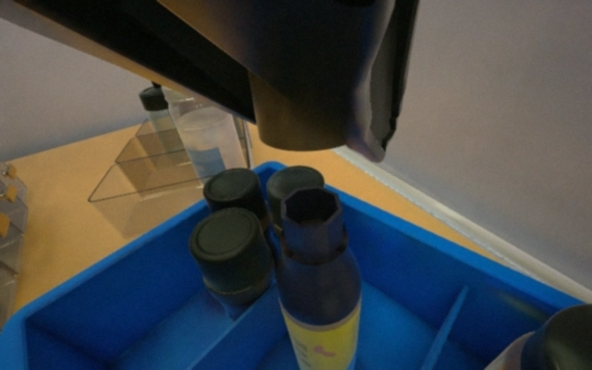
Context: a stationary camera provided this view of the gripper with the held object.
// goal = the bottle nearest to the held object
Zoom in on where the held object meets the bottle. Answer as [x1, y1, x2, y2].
[220, 80, 440, 300]
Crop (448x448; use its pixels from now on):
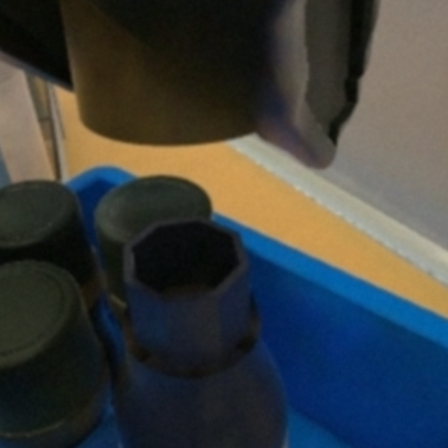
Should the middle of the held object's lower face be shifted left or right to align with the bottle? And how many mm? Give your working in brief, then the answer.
Leading end at (185, 105), bottle at (183, 255)
Gap along the axis ≈ 27.0 mm
Pushed straight on, it lands at (198, 260)
Its miss has a component of 14.0 px right
Scale that way ≈ 6.23 px/mm
Offset = 14.0 / 6.23 = 2.2 mm
Answer: Left, 2.2 mm
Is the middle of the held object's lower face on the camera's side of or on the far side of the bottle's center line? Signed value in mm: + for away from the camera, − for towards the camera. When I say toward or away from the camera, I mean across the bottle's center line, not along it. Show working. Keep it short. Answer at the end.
Leading end at (185, 105), bottle at (183, 255)
Gap along the axis ≈ 27.0 mm
Pushed straight on, it lands at (198, 260)
Its miss has a component of 5.9 px towards the camera
Scale that way ≈ 4.25 px/mm
Offset = 5.9 / 4.25 = 1.4 mm
Answer: -1.4
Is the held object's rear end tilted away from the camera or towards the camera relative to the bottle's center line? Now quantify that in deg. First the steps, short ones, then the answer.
Leading end at (185, 105)
10 mm back along its center line: (180, 22)
If it were straight, that would be at (179, 25)
The difference has a component of 3.3 px away from the camera
At about 2.72 px/mm, that's 3.3 / 2.72 = 1.2 mm
Its rear end leans asin(1.2 / 10) = 7° that way, so its leading end points towards the camera
Answer: Away, 7 degrees
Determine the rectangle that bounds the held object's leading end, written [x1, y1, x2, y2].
[79, 74, 295, 148]
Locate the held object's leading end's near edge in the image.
(191, 147)
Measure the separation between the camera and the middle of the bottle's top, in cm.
8.2 cm
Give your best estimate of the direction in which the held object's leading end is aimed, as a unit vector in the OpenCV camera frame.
[0.09, 0.86, 0.51]
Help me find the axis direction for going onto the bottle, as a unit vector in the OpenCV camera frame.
[0.11, 0.79, 0.61]
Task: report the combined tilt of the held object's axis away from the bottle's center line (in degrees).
7 degrees
